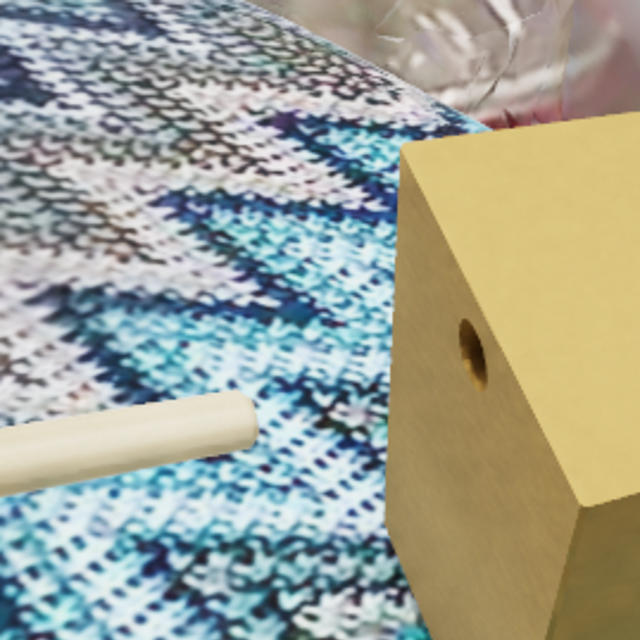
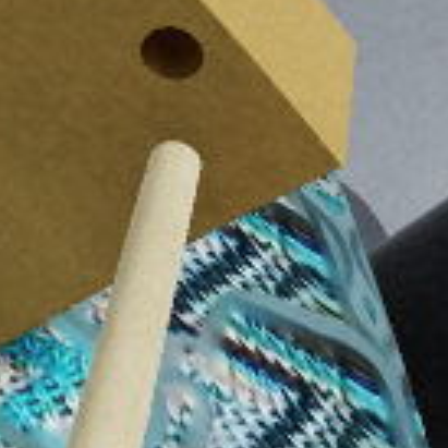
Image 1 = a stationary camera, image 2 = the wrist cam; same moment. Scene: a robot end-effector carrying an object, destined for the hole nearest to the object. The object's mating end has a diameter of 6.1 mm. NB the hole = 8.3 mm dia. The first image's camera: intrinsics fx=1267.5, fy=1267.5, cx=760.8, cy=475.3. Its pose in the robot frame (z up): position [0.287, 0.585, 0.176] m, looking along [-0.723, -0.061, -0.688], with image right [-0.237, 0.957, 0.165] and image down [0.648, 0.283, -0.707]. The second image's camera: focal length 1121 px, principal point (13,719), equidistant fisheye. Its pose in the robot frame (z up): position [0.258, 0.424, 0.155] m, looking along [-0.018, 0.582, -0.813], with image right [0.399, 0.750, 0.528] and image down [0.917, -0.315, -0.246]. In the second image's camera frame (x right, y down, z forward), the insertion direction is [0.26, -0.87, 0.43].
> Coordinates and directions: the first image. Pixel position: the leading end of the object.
(253,417)
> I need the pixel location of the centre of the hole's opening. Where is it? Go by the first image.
(472,356)
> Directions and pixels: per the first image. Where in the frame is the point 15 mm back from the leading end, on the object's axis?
(87,447)
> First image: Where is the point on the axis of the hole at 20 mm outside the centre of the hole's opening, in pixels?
(289,396)
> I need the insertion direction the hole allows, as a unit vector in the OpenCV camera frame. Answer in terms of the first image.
[0.85, -0.25, 0.46]
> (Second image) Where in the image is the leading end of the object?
(176,158)
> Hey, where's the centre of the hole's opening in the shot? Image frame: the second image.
(171,53)
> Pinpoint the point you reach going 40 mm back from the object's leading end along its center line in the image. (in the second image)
(121,379)
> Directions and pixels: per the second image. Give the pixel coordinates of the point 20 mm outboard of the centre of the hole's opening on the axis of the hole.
(145,128)
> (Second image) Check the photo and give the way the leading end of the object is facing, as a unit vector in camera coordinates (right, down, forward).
[0.23, -0.85, 0.47]
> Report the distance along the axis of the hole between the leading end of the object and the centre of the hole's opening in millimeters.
24.5 mm
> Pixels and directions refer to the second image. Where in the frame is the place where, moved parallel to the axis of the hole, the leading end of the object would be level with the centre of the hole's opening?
(204,63)
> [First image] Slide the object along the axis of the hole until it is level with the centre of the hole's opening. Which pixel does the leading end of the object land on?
(487,365)
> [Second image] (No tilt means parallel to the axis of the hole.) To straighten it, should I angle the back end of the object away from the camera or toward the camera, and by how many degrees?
Away from the camera, 3 degrees
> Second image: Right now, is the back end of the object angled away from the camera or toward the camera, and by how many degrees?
Toward the camera, 3 degrees
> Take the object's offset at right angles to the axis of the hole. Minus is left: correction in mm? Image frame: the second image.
-4.5 mm
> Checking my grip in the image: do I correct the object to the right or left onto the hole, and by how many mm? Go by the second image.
Left, 4.5 mm
